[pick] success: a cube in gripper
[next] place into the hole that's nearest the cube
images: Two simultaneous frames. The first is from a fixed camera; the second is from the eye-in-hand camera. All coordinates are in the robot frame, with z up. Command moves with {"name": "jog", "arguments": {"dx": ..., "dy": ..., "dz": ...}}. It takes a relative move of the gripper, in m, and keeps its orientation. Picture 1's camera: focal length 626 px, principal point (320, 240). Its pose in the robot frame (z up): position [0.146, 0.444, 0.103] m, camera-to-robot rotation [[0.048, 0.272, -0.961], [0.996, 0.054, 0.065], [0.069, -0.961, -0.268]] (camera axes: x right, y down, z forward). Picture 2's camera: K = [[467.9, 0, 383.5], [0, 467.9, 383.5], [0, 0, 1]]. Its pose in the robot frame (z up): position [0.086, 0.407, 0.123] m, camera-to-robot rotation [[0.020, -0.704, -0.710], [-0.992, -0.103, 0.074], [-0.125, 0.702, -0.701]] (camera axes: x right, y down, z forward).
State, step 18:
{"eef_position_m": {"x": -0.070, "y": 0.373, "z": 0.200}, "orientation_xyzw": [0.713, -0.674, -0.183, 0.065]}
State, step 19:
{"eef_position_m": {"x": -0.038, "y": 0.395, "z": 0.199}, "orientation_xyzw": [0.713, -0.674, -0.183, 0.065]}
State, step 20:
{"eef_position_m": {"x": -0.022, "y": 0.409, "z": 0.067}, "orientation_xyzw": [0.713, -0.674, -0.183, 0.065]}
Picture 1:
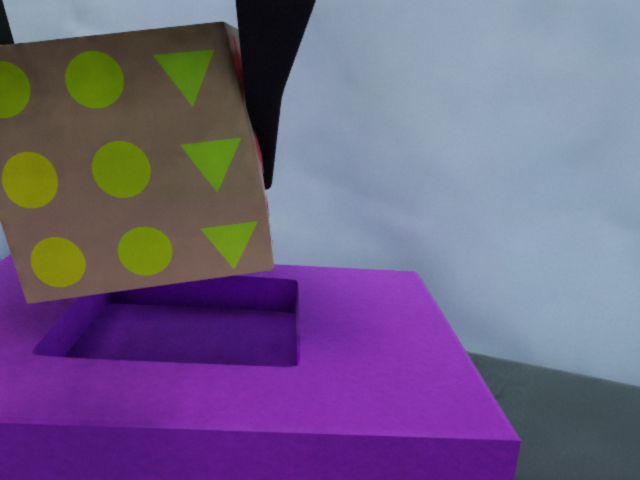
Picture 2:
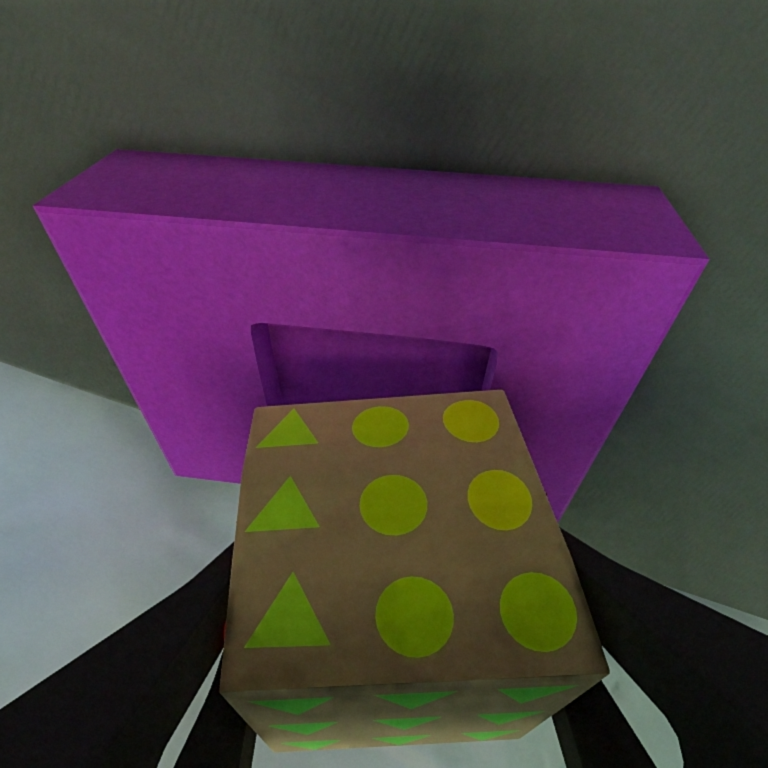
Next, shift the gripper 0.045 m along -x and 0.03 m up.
{"name": "jog", "arguments": {"dx": -0.045, "dy": 0.000, "dz": 0.030}}

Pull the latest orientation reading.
[0.713, -0.674, -0.183, 0.065]

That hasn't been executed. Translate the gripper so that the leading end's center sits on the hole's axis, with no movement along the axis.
{"name": "jog", "arguments": {"dx": 0.002, "dy": 0.006, "dz": 0.000}}
